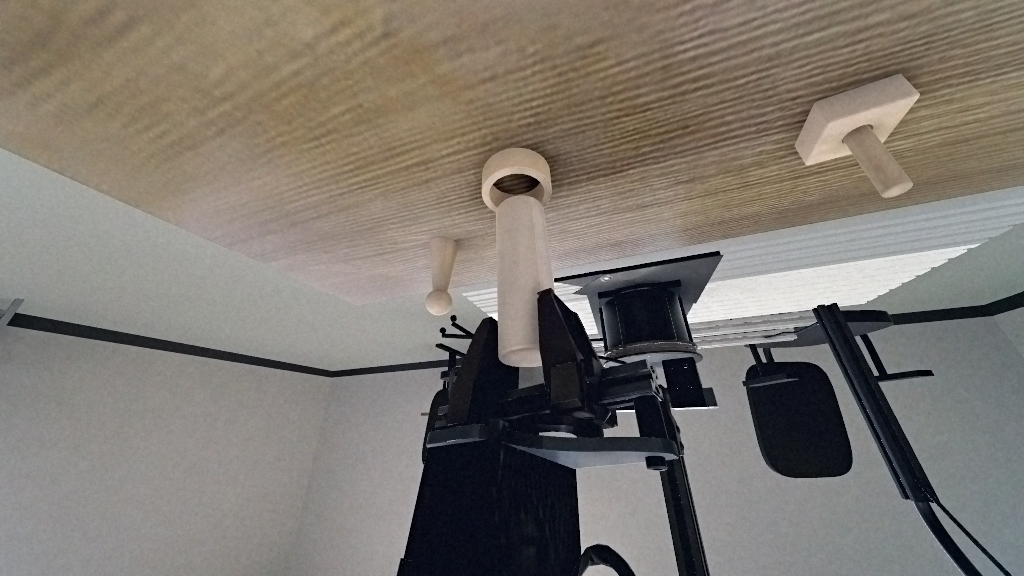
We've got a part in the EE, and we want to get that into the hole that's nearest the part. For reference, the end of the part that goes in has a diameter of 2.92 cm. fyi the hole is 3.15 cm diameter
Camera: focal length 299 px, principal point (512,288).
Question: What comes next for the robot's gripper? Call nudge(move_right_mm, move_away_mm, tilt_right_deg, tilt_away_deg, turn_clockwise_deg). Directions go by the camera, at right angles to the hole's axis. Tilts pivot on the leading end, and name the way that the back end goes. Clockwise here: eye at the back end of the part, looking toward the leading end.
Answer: nudge(-1.4, -10.4, -1, 6, 0)

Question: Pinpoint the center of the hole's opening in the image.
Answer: (516,195)

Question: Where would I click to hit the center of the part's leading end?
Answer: (519,213)

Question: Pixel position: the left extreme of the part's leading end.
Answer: (495,215)

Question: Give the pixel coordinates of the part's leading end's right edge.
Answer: (544,212)

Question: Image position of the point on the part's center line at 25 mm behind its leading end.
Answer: (522,246)

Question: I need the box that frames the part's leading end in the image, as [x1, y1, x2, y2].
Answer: [495, 195, 543, 230]

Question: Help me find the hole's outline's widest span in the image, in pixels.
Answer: 55 px

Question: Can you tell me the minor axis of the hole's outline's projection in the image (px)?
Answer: 38 px

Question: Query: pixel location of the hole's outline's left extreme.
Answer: (489,196)

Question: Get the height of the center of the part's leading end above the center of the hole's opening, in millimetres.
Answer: 5 mm

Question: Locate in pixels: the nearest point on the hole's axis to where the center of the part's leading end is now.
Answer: (517,202)

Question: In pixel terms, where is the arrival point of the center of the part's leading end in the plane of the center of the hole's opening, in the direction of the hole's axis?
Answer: (519,206)
